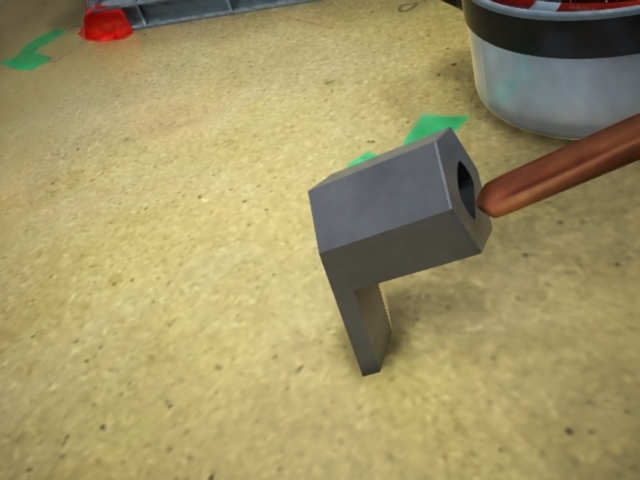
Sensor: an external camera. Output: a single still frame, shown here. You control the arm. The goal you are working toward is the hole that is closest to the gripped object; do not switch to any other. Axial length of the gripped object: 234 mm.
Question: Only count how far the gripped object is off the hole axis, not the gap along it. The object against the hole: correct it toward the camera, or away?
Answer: away
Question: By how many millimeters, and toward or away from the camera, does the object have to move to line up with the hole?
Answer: 4.1 mm away from the camera.
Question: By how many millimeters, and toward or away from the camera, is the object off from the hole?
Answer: 4.1 mm toward the camera.
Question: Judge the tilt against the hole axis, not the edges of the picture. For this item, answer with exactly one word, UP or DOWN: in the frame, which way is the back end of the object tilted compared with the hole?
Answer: UP
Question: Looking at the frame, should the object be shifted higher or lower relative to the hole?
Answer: Higher
